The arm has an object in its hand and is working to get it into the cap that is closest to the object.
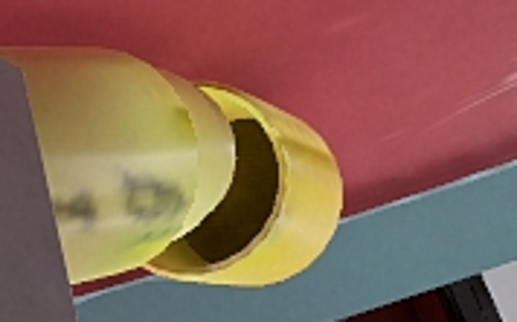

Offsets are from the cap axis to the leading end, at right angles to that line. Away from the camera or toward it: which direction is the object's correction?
Toward the camera.

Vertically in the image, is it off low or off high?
High

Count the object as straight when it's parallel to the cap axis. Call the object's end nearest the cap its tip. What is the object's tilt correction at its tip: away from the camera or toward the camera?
The tip needs 5° away from the camera.

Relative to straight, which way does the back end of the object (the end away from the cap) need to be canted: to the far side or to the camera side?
Camera side

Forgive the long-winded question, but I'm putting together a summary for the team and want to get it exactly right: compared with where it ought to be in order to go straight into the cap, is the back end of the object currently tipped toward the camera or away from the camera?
Away

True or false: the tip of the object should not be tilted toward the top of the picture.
True

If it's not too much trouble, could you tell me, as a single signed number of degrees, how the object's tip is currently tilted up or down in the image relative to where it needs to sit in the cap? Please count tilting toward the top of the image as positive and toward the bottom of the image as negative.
+11°

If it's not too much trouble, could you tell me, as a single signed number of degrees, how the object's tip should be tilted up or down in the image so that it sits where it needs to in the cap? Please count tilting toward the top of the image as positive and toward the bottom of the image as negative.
-11°
